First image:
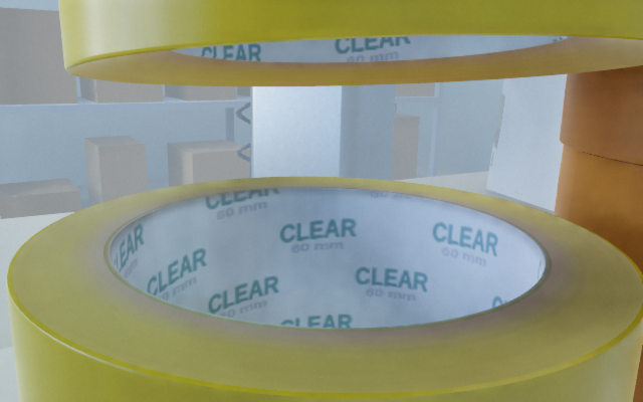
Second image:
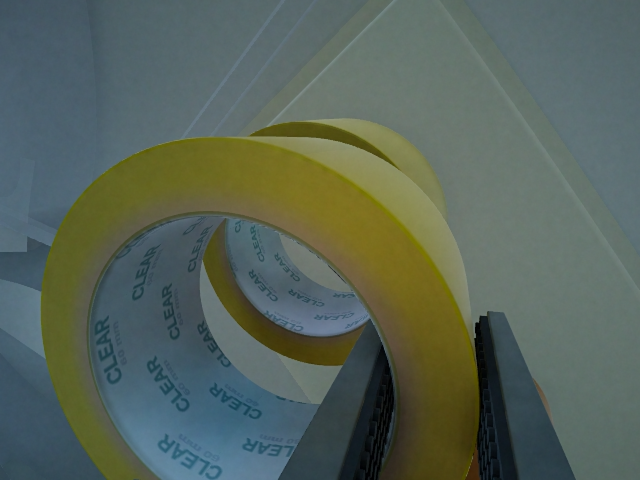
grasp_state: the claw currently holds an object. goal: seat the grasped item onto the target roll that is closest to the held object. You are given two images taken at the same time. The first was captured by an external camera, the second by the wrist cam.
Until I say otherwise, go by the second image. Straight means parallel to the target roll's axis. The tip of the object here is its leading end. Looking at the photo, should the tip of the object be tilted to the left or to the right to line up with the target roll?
To the right.

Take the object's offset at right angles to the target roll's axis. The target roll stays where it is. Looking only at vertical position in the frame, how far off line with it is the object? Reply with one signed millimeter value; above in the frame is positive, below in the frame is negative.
-5.4 mm

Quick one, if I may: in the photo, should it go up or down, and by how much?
Up, 5.4 mm

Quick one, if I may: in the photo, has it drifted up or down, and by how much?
Down, 5.4 mm

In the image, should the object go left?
Yes

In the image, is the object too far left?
No

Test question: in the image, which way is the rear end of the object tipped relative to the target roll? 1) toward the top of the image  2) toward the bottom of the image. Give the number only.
1

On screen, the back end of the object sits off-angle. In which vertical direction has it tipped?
Up

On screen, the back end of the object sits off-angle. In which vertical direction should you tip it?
Down
